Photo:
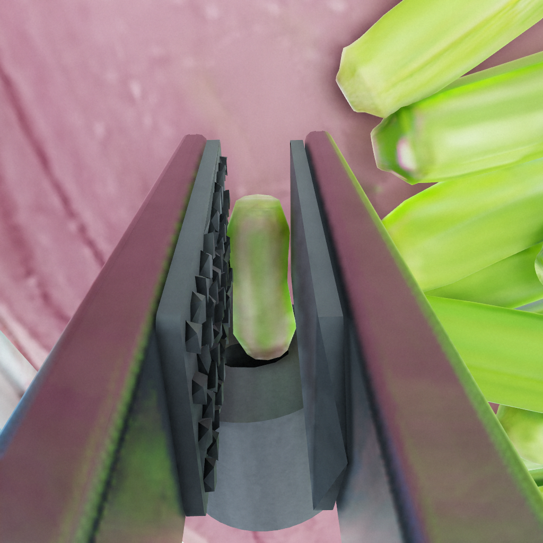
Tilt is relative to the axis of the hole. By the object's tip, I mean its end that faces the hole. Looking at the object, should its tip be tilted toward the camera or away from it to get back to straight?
toward
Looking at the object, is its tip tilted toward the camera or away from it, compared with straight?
away
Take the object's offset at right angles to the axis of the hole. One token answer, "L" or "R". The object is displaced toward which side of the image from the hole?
R
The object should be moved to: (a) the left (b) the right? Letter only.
a
